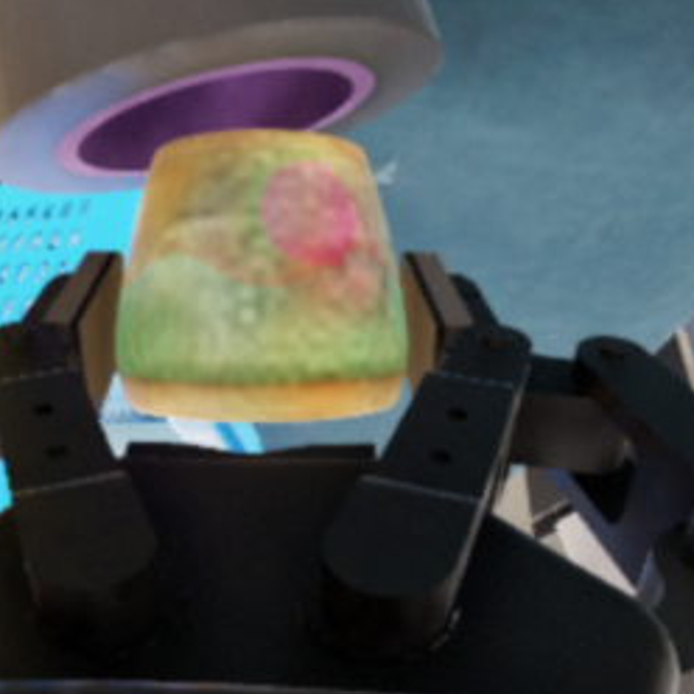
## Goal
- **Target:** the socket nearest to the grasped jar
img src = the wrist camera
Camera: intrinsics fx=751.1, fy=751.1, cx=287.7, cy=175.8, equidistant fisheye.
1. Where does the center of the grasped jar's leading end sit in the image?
(259, 152)

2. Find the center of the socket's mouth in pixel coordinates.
(217, 126)

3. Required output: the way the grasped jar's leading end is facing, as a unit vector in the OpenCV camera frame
[-0.01, -0.98, 0.18]

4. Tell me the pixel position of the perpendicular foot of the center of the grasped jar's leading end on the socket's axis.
(225, 159)

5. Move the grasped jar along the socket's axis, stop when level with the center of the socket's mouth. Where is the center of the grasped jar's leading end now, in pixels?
(251, 120)

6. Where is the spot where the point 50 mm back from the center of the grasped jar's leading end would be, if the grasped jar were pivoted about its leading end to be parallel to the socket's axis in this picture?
(321, 382)

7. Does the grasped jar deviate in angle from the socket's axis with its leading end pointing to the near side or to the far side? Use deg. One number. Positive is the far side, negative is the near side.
0

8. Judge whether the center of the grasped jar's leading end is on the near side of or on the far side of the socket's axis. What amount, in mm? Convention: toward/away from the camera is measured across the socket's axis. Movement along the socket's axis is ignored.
Hard to tell from this view: somewhere between 3 mm to the near side and 7 mm to the far side. I'd look again from closer, or from another side.

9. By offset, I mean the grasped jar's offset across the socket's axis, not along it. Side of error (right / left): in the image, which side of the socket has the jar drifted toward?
Right

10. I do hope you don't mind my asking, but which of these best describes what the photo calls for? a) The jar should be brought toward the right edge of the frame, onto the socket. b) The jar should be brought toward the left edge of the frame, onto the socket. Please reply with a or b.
b

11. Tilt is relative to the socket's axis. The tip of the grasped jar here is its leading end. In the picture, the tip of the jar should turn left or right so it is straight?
left

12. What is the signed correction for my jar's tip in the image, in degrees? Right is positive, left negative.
-14°

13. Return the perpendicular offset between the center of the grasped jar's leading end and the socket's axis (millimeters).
8 mm
